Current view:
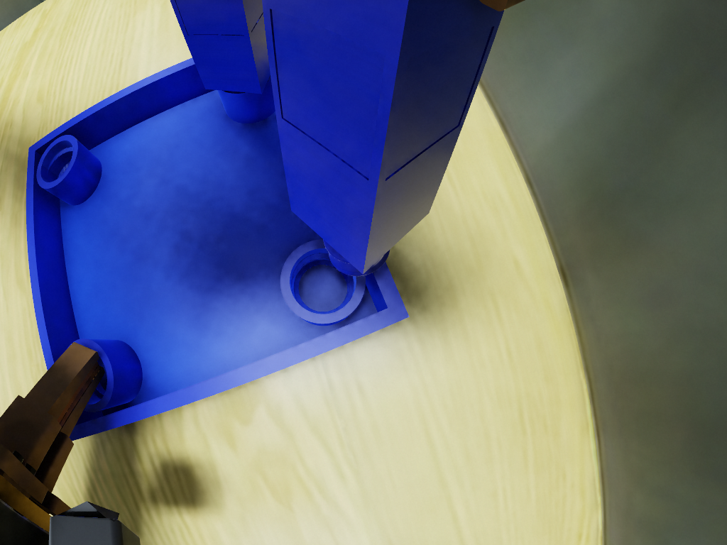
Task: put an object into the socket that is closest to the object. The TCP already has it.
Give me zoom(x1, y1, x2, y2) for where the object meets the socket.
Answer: zoom(150, 30, 530, 410)
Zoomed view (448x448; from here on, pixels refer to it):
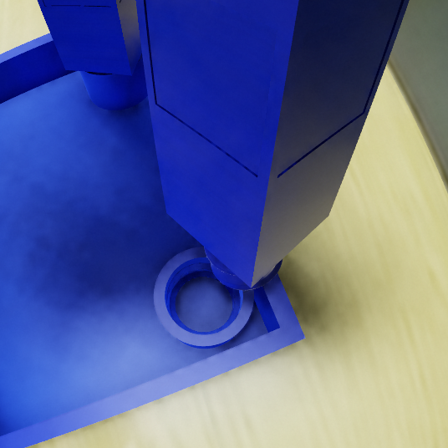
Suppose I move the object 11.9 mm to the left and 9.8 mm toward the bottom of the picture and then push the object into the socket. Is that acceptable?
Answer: Not yet. Swing the object's top 15° toward the bottom of the picture, pivoting on its bottom. Then make that move, and push it straight in.
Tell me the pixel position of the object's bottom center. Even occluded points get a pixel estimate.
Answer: (243, 261)
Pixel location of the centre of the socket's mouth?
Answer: (203, 295)
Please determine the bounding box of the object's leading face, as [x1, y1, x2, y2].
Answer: [210, 233, 275, 292]
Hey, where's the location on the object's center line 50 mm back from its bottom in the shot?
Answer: (256, 143)
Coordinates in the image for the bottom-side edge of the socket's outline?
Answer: (203, 335)
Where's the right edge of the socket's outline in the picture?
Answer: (243, 296)
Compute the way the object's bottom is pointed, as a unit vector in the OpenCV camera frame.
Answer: [-0.07, 0.43, 0.90]
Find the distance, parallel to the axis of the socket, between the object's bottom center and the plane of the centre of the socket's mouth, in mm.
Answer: Hard to tell from nearly end-on: roughly 2 to 16 mm. A look from the side would settle it.
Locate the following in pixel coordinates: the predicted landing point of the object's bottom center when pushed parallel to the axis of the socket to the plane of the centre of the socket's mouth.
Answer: (241, 265)
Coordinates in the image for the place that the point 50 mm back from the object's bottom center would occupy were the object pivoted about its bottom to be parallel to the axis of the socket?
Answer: (266, 197)
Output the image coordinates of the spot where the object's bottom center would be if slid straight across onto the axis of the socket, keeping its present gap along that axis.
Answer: (203, 292)
